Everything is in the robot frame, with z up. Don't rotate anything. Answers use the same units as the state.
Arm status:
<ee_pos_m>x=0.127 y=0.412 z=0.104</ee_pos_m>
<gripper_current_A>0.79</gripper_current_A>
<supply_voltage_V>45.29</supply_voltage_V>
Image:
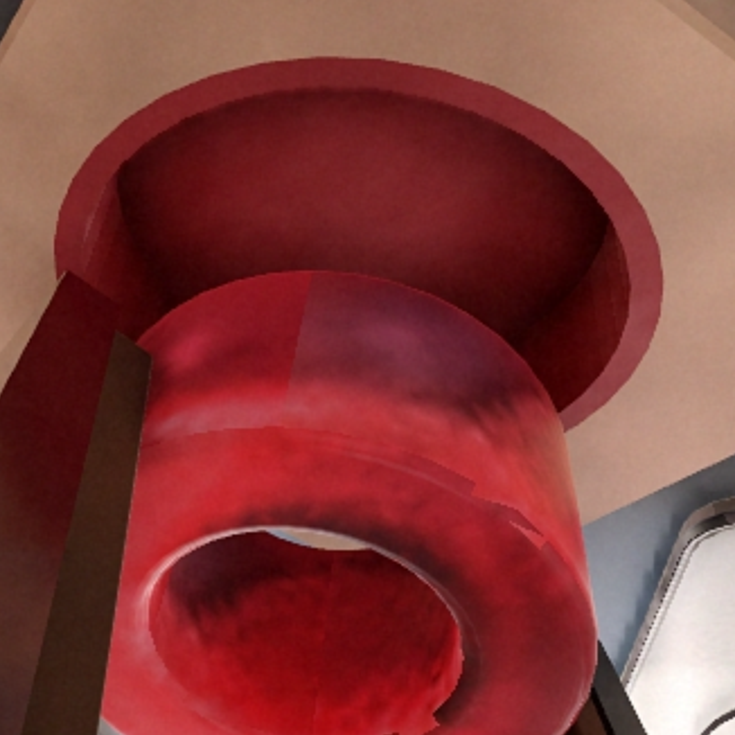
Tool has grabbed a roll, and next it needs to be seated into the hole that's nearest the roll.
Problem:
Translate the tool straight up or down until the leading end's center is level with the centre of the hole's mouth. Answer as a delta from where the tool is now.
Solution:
x=0.000 y=0.000 z=-0.005
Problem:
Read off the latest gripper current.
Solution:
0.79 A
